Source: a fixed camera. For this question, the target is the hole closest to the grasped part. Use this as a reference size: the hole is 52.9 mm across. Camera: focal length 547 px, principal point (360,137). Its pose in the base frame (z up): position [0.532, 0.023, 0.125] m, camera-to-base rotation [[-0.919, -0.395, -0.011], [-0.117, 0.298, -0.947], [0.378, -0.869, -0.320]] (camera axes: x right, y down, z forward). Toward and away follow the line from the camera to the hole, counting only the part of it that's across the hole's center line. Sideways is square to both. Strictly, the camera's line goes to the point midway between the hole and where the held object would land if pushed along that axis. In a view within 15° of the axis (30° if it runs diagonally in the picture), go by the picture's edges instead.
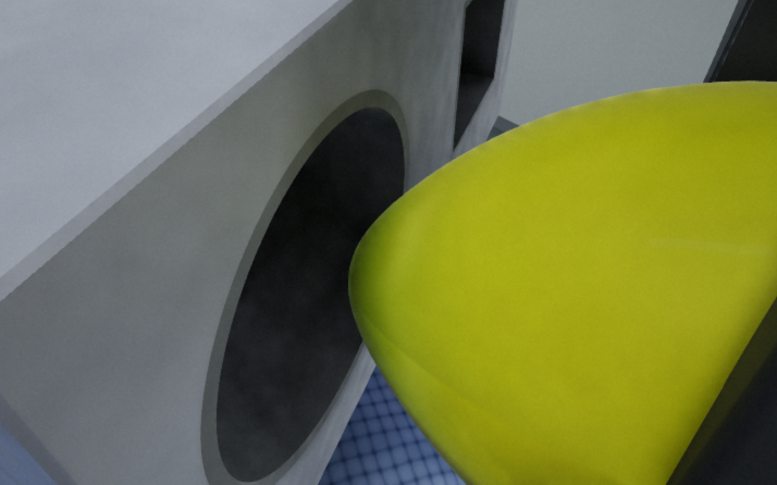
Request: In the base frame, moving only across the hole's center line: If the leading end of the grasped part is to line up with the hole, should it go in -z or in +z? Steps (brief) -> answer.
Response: Move down in the image ≈ 3.0 mm, along [-0.04, 0.54, -0.84]
Move away from the camera ≈ 2.1 mm, along [-0.39, -0.78, -0.48]
z: 3.0 × -0.84 + 2.1 × -0.48 = -3.5 mm
=> -z

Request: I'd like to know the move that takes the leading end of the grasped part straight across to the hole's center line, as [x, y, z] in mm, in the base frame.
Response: [-0.9, -0.1, -3.5]

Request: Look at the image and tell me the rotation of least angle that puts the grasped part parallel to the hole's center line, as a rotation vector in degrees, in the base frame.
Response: [-3, -9, 0]

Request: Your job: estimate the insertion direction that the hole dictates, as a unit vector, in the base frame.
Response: [0.92, -0.31, -0.24]

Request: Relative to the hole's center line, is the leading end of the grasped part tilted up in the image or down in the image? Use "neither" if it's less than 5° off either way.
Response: down

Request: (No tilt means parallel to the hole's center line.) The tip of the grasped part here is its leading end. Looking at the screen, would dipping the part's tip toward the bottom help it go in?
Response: No

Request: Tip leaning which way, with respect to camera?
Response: Away from the camera.

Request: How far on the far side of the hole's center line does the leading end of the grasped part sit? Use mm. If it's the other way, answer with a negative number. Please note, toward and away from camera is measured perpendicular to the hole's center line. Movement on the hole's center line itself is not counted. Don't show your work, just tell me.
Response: -2.1

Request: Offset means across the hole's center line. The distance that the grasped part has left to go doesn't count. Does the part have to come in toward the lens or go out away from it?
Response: out

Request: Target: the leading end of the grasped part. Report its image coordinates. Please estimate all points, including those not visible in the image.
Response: (355,269)

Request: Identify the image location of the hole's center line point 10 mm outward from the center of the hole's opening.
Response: (398,309)

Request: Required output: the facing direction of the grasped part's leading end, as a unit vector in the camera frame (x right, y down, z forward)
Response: [-0.91, -0.08, 0.40]

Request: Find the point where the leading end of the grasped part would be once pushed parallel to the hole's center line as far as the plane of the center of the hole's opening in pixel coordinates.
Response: (337,263)

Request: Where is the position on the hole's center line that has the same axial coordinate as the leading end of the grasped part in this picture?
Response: (352,291)

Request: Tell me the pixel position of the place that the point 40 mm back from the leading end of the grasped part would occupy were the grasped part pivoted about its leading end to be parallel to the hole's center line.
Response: (669,386)
